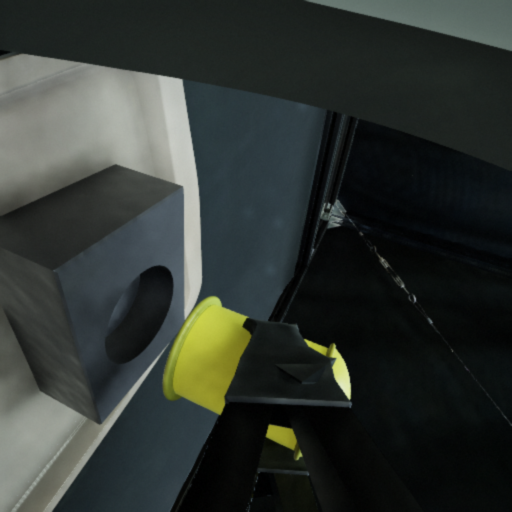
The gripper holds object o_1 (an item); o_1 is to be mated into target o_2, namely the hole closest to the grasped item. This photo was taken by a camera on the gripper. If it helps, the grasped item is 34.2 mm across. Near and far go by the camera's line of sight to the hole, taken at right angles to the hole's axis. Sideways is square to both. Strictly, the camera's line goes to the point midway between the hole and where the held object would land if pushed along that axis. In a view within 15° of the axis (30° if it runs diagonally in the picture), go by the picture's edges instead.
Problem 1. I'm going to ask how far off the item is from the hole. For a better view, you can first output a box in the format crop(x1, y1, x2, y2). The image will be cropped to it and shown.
crop(50, 170, 300, 420)
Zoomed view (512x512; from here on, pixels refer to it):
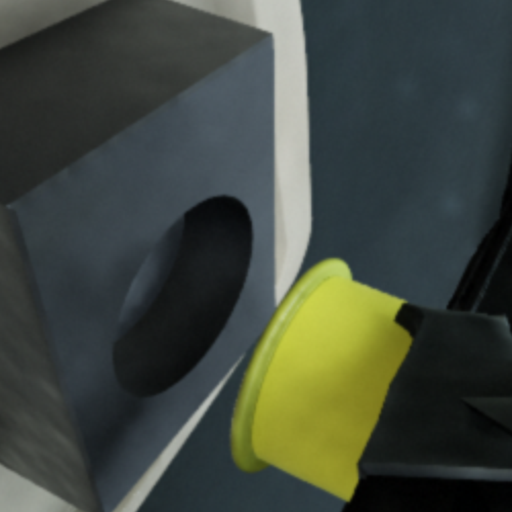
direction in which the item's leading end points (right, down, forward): [-0.91, -0.31, 0.26]
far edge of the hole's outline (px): x=231, y=314
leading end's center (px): x=293, y=360
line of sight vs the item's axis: 71°
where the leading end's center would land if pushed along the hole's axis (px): x=182, y=309
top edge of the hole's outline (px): x=241, y=201
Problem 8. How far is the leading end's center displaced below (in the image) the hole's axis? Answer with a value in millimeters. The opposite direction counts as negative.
3
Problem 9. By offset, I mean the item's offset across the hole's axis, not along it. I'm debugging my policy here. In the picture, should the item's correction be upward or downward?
Upward
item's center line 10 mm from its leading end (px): x=350, y=384
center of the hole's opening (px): x=191, y=295
